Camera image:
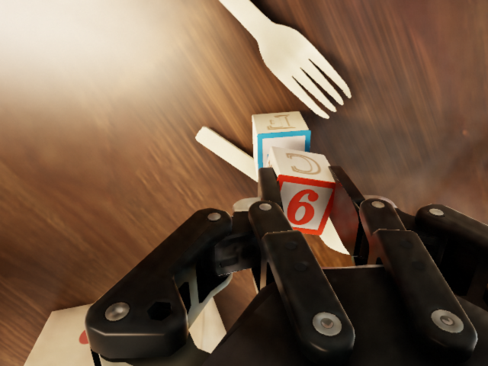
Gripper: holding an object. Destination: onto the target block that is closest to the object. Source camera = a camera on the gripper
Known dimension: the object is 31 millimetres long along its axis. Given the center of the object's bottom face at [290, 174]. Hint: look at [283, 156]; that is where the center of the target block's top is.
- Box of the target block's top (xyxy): [255, 130, 311, 180]
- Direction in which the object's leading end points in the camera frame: [-0.03, -0.50, 0.86]
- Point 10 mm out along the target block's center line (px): [286, 164]
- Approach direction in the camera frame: [-0.04, -0.50, 0.87]

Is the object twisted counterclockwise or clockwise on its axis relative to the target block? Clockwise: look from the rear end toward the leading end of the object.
Clockwise

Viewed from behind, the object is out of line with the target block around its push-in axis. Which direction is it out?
Clockwise

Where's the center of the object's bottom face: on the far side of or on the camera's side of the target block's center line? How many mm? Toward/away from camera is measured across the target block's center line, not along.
Far side, 6.4 mm

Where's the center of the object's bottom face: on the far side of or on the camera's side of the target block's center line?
Far side

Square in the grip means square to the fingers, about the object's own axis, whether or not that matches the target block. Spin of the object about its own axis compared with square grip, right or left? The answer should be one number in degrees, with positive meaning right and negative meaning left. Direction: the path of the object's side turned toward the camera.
10.8
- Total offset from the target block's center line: 6.4 mm
